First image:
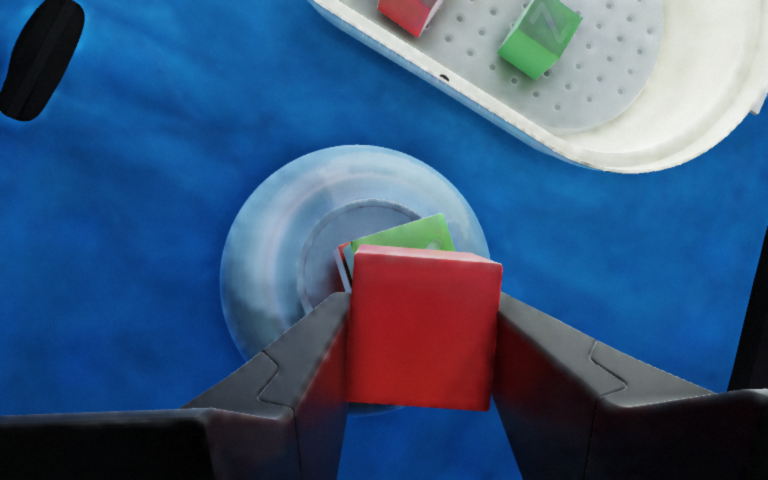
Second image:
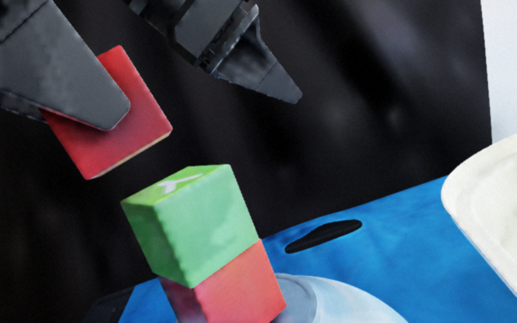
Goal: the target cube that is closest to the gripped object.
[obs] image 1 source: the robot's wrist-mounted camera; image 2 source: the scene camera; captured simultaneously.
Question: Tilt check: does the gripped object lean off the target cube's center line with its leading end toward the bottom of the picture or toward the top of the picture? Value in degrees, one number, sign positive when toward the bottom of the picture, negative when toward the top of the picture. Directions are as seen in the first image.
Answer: -8
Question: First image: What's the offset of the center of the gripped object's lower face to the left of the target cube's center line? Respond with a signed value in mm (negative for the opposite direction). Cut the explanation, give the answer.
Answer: 4
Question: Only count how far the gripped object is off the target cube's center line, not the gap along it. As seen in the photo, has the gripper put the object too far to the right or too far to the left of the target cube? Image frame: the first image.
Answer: It has put it too far to the left.
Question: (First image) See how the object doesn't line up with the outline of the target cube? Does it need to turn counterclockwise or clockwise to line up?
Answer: counterclockwise
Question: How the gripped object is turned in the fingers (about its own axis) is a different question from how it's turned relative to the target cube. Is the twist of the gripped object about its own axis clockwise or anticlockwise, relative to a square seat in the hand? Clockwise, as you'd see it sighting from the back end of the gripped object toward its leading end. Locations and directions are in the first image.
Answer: clockwise
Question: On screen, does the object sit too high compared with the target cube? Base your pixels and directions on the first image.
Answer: No
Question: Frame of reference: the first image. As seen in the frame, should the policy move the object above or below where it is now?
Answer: Above
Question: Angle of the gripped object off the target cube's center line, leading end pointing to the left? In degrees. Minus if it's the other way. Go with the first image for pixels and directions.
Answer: -8
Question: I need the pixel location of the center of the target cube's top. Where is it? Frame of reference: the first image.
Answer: (413, 275)
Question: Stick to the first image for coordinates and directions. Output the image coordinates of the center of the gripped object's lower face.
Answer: (411, 305)
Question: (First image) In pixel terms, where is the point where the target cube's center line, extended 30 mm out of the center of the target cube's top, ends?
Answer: (443, 272)
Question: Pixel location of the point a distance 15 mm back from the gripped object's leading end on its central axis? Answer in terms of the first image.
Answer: (416, 317)
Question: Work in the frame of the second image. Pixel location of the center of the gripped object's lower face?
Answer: (133, 155)
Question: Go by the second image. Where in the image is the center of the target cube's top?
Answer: (173, 182)
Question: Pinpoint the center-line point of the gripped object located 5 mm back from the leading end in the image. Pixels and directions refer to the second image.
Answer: (124, 142)
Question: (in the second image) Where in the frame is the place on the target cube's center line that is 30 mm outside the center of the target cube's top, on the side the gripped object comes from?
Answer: (137, 99)
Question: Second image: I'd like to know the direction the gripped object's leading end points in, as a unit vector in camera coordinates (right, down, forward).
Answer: [0.51, 0.85, 0.13]
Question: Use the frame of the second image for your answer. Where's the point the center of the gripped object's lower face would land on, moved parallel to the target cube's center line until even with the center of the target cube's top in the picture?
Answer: (149, 191)
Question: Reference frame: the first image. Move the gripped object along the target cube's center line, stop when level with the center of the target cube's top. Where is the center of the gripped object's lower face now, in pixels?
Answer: (401, 303)
